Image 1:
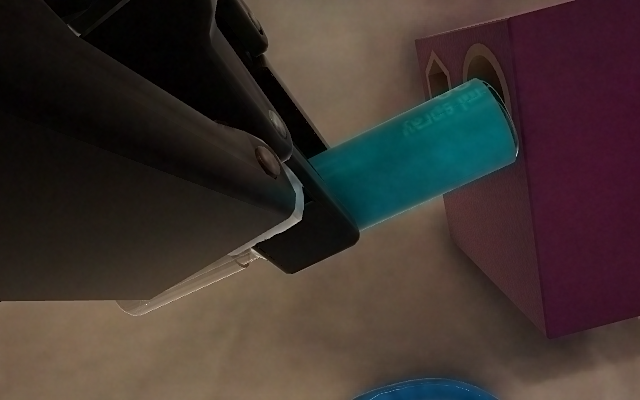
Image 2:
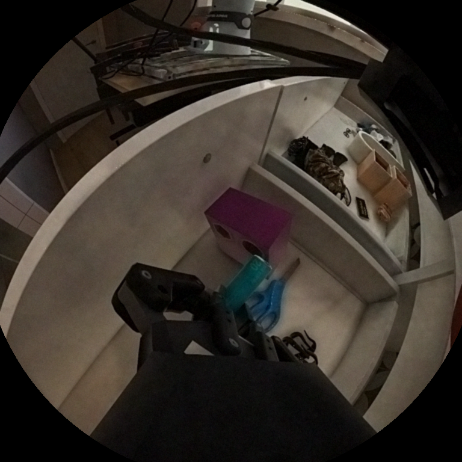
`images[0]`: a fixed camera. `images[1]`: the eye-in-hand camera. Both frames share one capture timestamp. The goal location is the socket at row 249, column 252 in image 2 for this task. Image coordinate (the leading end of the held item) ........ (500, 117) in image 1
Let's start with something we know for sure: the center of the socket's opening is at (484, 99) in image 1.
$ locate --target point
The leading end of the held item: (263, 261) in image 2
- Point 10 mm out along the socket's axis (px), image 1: (450, 108)
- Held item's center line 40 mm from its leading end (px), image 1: (356, 184)
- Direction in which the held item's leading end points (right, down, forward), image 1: [0.89, -0.42, -0.16]
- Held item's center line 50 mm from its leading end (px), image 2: (230, 300)
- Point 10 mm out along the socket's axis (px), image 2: (246, 256)
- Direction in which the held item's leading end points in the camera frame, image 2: [0.64, -0.76, 0.12]
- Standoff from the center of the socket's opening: 3.3 mm
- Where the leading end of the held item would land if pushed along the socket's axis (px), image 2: (265, 258)
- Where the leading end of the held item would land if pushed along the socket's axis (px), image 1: (512, 114)
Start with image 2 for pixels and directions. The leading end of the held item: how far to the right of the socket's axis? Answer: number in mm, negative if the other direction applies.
16.2
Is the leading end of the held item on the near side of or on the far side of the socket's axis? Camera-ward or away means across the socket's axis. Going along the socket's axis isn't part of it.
Near side
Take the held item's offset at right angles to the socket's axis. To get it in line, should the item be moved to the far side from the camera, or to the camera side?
To the far side from the camera, 2.4 mm.
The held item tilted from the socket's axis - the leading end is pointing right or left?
Right
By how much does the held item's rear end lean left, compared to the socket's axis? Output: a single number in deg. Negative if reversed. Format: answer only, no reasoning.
2
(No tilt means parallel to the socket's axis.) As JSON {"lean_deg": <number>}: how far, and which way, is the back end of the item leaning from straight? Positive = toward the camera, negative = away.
{"lean_deg": -14}
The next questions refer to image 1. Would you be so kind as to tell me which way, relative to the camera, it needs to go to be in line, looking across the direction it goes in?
Away from the camera
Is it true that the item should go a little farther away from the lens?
Yes
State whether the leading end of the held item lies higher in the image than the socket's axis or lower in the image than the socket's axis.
Lower
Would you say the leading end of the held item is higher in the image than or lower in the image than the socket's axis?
Lower
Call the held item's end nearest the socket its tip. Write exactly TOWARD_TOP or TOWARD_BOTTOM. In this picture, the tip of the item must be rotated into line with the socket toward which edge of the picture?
TOWARD_BOTTOM
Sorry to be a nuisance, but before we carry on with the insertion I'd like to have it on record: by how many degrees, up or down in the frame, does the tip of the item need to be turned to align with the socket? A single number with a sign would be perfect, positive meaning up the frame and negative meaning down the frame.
-11°
